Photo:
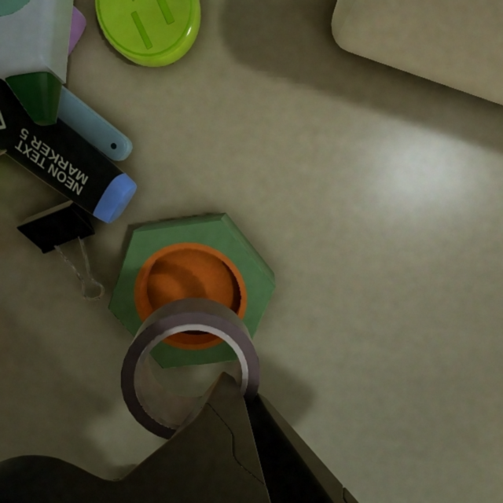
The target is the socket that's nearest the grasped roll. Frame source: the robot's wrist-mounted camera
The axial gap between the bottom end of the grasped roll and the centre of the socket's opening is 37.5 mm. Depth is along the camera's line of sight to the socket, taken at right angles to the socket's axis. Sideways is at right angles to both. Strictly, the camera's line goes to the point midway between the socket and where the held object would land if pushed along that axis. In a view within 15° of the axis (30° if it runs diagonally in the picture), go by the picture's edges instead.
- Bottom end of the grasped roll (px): (193, 355)
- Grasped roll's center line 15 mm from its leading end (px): (192, 378)
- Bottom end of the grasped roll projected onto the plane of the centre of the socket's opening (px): (210, 309)
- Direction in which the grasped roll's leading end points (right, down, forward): [-0.13, -0.12, 0.98]

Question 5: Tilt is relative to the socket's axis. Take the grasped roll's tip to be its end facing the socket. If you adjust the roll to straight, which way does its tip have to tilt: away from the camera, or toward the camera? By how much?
Toward the camera, 9 degrees

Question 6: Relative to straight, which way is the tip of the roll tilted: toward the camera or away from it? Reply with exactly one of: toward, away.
away
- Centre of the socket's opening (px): (190, 298)

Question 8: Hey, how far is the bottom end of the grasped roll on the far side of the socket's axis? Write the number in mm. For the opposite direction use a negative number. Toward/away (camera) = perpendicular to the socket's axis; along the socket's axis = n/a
0.8

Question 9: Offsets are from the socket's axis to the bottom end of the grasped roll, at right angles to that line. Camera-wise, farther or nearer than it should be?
Farther
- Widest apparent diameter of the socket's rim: 102 px
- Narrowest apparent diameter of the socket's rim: 95 px

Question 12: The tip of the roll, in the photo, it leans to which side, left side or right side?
left

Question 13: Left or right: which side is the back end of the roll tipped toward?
Right
